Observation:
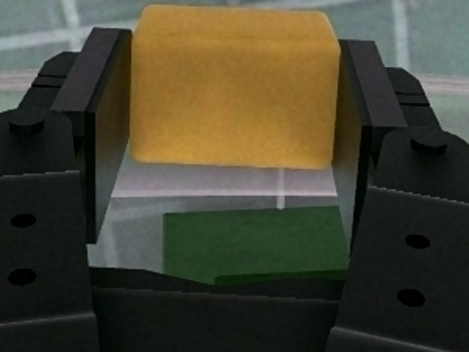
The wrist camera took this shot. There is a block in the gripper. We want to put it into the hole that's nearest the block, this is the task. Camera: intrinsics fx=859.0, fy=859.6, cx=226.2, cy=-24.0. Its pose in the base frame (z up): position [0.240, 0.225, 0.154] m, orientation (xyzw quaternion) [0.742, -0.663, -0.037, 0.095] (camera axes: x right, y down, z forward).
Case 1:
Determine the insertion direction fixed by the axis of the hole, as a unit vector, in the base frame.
[-0.99, -0.13, 0.00]
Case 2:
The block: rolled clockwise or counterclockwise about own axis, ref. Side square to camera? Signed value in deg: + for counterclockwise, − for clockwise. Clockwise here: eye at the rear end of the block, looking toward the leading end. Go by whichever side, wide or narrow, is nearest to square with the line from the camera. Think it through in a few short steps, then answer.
Across its leading end, its midline runs from [135, 140] to [325, 147]
Square to the camera, that would run from [135, 139] to [325, 148]
So it's rolled about 1° counterclockwise
Answer: 1
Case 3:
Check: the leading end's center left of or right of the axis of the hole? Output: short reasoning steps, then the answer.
Leading end at [230, 144], hole at [310, 303]
Gap along the axis ≈ 32.6 mm
Pushed straight in, it lands at [232, 301]
Its miss has a component of 78.2 px left
Scale that way ≈ 5.14 px/mm
Offset = 78.2 / 5.14 = 15.2 mm
Answer: Left
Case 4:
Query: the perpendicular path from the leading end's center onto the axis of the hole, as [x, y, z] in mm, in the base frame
[2.0, -15.0, 1.8]
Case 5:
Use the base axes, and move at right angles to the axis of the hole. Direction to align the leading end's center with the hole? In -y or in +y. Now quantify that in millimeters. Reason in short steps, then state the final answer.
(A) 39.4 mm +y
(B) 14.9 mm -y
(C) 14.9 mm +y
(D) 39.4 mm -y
Move right ≈ 15.2 mm, along [0.13, -0.98, 0.12]
Move away from the camera ≈ 0.1 mm, along [0.02, -0.12, -0.99]
y: 15.2 × -0.98 + 0.1 × -0.12 = -14.9 mm
Answer: B
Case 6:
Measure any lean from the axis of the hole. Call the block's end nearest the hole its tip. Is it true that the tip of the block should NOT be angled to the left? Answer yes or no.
yes
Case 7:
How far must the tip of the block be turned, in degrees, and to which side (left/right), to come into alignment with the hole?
3 degrees, right
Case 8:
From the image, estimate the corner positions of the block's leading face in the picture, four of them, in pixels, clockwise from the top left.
[141, 118], [319, 125], [332, 173], [128, 164]
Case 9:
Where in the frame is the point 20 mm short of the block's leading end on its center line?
[235, 41]
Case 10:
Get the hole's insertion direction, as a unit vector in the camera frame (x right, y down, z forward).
[0.01, 0.98, 0.19]
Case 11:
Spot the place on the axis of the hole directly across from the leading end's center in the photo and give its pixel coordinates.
[311, 144]
